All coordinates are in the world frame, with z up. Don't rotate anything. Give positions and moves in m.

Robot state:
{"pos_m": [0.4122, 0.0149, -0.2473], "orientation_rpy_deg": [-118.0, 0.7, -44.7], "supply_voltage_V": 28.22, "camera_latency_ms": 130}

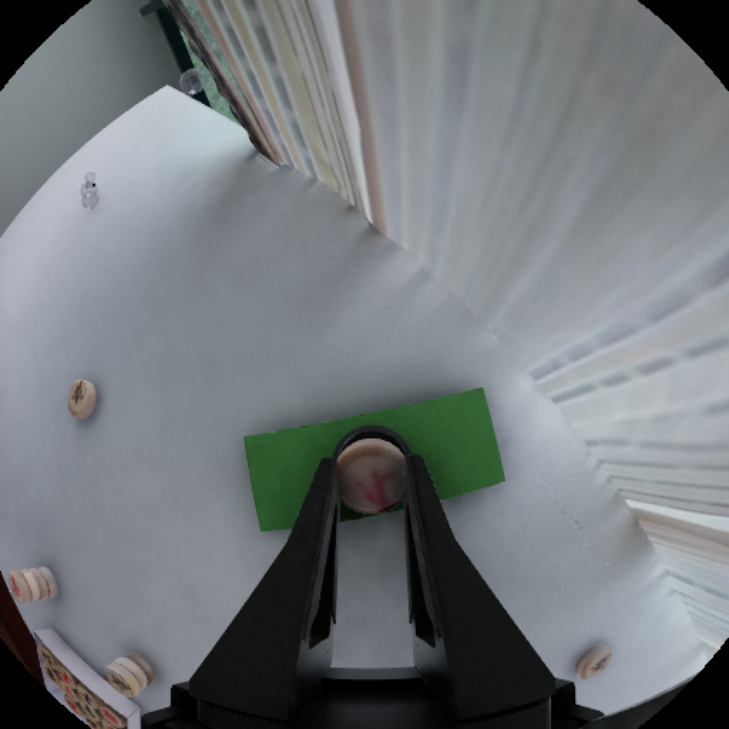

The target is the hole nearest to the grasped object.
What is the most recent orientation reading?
[-118.0, 0.7, -44.7]
